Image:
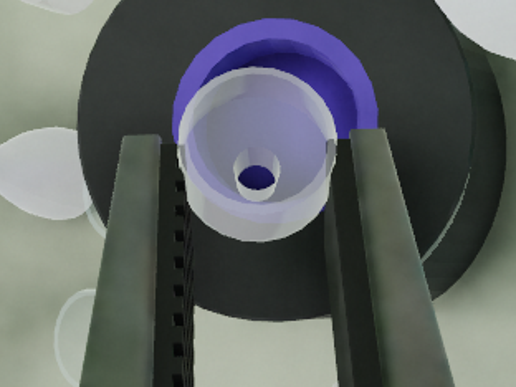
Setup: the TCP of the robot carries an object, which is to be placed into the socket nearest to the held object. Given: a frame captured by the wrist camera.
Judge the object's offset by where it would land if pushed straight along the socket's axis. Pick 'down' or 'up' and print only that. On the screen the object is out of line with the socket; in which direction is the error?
down

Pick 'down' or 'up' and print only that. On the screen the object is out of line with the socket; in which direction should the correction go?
up

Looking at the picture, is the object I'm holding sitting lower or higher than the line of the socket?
lower

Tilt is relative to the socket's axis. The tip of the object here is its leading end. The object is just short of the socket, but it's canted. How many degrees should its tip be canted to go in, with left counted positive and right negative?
-9°

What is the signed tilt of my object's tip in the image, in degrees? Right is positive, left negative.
-9°

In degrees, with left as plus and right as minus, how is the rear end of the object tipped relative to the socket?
-9°

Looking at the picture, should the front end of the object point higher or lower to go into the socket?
higher

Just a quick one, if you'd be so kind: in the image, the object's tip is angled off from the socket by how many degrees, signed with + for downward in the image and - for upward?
+13°

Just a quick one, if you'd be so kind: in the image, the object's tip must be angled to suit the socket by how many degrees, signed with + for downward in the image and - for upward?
-13°
